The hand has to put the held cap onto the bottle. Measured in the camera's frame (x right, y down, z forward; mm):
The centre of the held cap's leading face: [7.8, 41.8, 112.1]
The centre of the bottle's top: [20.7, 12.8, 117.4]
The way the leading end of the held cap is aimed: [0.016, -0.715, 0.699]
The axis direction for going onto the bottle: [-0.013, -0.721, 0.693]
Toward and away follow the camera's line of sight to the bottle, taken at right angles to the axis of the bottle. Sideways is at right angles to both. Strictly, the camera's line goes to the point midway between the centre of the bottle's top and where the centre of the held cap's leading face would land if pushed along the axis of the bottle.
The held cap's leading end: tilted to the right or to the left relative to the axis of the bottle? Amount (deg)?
2 degrees right
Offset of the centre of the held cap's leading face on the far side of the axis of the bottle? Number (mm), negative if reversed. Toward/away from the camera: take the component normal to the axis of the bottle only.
+14
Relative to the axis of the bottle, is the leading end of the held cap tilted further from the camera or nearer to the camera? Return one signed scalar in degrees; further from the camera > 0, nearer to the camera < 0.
+1
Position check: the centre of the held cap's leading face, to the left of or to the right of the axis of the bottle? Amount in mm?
16 mm left
